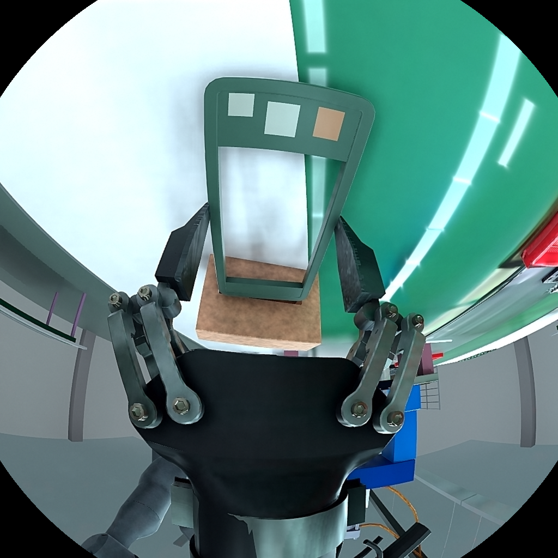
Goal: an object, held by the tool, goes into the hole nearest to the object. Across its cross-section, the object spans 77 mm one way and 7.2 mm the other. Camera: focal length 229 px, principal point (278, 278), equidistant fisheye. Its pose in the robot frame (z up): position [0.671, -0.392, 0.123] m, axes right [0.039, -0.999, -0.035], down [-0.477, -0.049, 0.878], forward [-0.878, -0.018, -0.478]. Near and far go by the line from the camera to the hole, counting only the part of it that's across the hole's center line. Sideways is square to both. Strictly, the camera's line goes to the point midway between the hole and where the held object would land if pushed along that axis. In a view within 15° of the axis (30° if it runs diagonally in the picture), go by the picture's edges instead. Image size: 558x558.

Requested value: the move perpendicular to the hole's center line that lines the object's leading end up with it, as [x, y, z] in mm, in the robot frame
[0.0, 0.1, -3.8]

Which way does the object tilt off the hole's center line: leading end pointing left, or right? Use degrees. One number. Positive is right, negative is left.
+11

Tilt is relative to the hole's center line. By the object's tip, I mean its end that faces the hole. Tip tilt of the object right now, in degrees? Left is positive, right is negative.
-11°

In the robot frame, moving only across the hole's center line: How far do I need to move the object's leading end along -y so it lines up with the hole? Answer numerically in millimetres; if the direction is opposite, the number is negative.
-0.1

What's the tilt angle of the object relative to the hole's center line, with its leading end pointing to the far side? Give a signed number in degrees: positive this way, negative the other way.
-5

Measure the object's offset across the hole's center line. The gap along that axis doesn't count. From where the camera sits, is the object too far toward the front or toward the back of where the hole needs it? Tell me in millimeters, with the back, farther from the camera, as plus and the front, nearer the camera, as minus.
-3.5 mm

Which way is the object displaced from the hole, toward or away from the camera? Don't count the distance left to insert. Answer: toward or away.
toward

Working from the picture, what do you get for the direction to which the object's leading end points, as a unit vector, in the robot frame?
[-0.99, 0.08, 0.15]

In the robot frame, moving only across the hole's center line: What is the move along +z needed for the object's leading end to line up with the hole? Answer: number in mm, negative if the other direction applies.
-3.8

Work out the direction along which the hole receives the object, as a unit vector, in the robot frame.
[-0.97, 0.22, 0.00]
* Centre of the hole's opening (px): (261, 294)
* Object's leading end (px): (262, 295)
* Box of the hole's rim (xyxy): [217, 283, 302, 305]
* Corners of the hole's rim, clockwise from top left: (219, 283), (301, 296), (302, 305), (217, 293)
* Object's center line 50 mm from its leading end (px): (267, 258)
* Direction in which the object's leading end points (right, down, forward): [-0.13, 0.60, 0.79]
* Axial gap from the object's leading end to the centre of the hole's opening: 6.7 mm
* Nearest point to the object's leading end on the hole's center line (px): (262, 291)
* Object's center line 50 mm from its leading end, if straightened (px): (277, 267)
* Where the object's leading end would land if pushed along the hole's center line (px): (261, 298)
